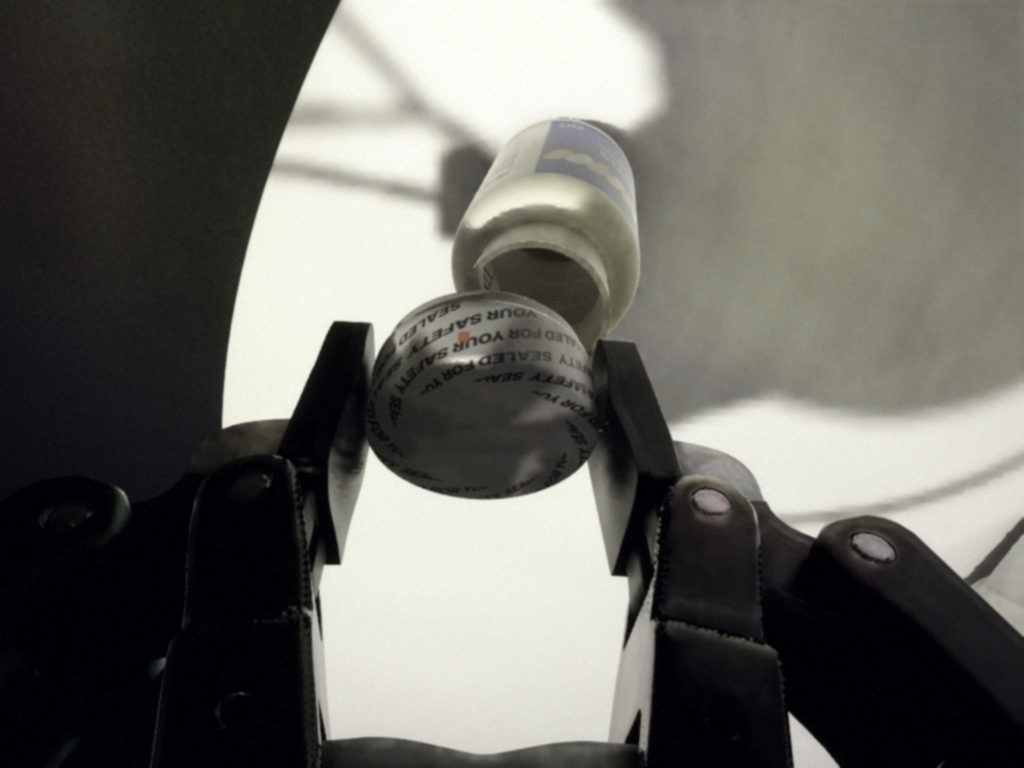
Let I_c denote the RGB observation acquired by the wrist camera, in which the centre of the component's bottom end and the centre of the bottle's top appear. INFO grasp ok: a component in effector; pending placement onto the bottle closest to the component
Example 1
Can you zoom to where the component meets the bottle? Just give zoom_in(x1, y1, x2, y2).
zoom_in(340, 180, 680, 520)
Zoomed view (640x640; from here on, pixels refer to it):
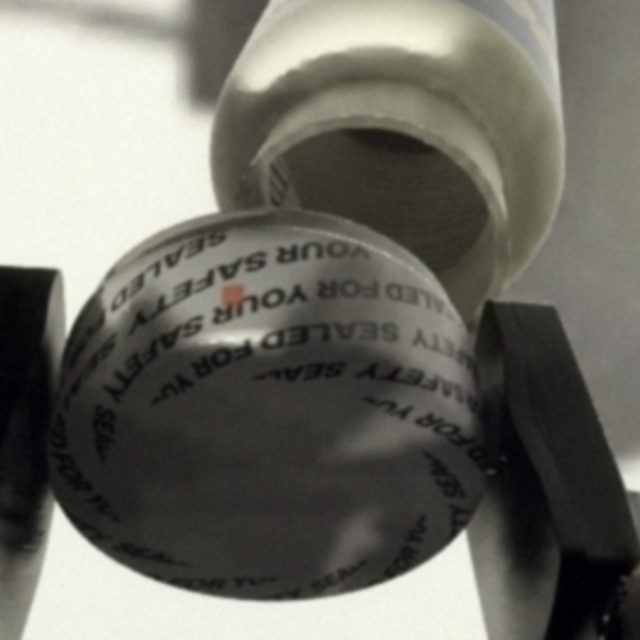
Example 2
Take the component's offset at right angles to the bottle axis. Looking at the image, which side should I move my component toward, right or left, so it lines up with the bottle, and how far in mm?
Right, 7 mm
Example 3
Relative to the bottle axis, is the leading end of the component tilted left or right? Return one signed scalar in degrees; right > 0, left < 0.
-10
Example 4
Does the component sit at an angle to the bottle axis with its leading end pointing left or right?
Left
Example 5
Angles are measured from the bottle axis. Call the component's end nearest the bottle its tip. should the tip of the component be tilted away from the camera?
yes
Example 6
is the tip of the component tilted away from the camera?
no
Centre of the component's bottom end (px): [272, 348]
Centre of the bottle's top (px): [366, 251]
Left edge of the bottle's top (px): [227, 215]
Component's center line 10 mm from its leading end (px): [269, 426]
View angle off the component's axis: 47°
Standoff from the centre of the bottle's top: 24 mm
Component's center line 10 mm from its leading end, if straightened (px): [254, 406]
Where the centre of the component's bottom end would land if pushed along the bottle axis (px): [305, 238]
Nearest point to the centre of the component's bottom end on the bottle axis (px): [342, 363]
